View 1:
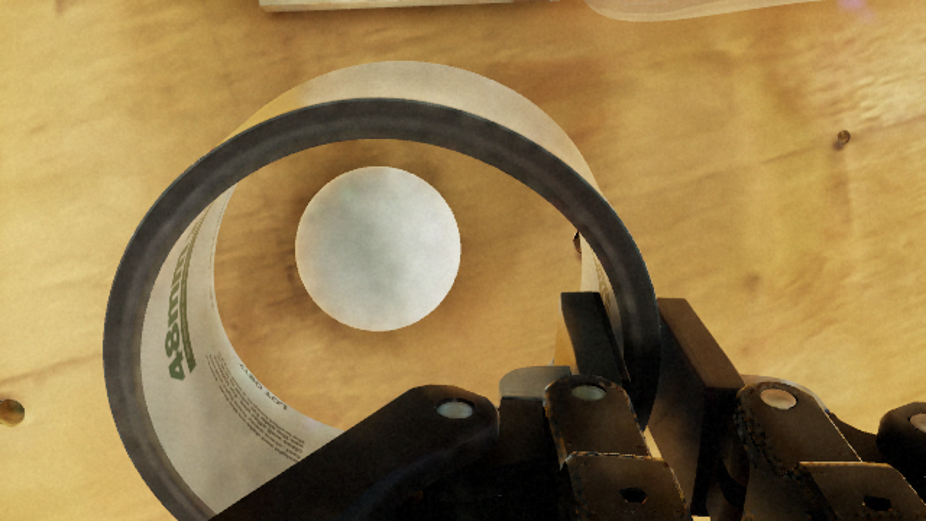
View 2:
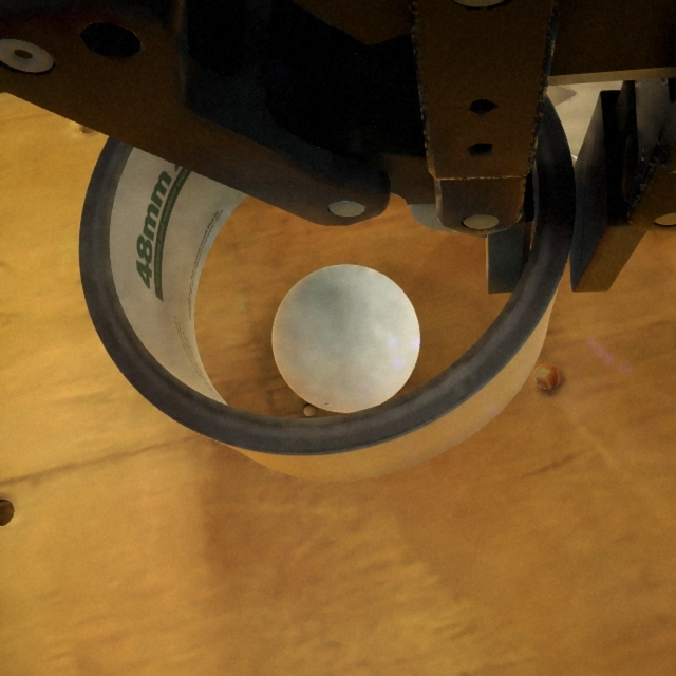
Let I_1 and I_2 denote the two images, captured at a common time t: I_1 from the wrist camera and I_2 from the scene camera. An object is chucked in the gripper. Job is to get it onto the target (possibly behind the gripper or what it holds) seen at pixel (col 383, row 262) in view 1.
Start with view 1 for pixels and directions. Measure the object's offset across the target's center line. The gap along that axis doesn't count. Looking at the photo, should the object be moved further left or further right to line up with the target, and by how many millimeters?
Further left, 2 mm

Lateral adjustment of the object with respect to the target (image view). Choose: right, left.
Left

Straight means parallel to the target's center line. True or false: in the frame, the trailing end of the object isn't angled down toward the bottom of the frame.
False

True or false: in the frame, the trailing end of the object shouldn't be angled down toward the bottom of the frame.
True

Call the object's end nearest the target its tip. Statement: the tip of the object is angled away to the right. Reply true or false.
true

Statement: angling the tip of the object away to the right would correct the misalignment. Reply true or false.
false
